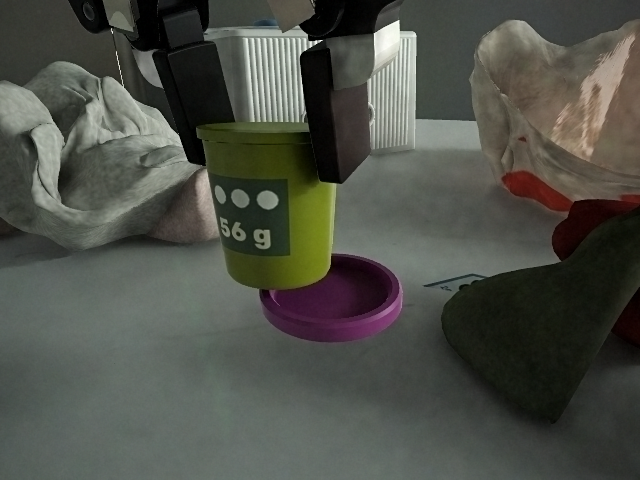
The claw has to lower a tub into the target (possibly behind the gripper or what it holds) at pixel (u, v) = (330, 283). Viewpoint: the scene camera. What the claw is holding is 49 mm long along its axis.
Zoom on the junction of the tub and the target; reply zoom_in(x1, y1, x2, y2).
zoom_in(150, 30, 510, 390)
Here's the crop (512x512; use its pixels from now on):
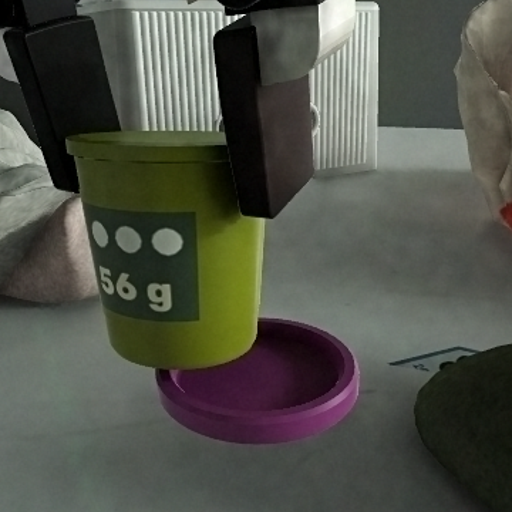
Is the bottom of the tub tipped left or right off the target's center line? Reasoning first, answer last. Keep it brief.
Bottom at (183, 338)
30 mm back along its center line: (180, 221)
If it were straight, that would be at (176, 224)
The difference has a component of 4.1 px right
At about 4.27 px/mm, that's 4.1 / 4.27 = 1.0 mm
Its top leans asin(1.0 / 30) = 2° that way, so its bottom points left
So: Left
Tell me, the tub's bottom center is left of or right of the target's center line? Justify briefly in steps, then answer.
Bottom at (183, 338), target at (256, 360)
Gap along the axis ≈ 3.7 mm
Pushed straight in, it lands at (184, 350)
Its miss has a component of 71.4 px left
Scale that way ≈ 3.97 px/mm
Offset = 71.4 / 3.97 = 18.0 mm
So: Left
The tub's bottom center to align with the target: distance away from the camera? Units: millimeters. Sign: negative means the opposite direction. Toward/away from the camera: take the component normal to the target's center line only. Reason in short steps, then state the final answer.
Bottom at (183, 338), target at (256, 360)
Gap along the axis ≈ 3.7 mm
Pushed straight in, it lands at (184, 350)
Its miss has a component of 12.4 px away from the camera
Scale that way ≈ 1.95 px/mm
Offset = 12.4 / 1.95 = 6.4 mm
So: -6.4
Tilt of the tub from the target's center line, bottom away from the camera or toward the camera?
Toward
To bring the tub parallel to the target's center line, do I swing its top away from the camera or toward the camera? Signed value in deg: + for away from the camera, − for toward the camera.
-4
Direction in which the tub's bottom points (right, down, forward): [-0.01, 0.94, 0.33]
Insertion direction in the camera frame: [0.02, 0.91, 0.40]
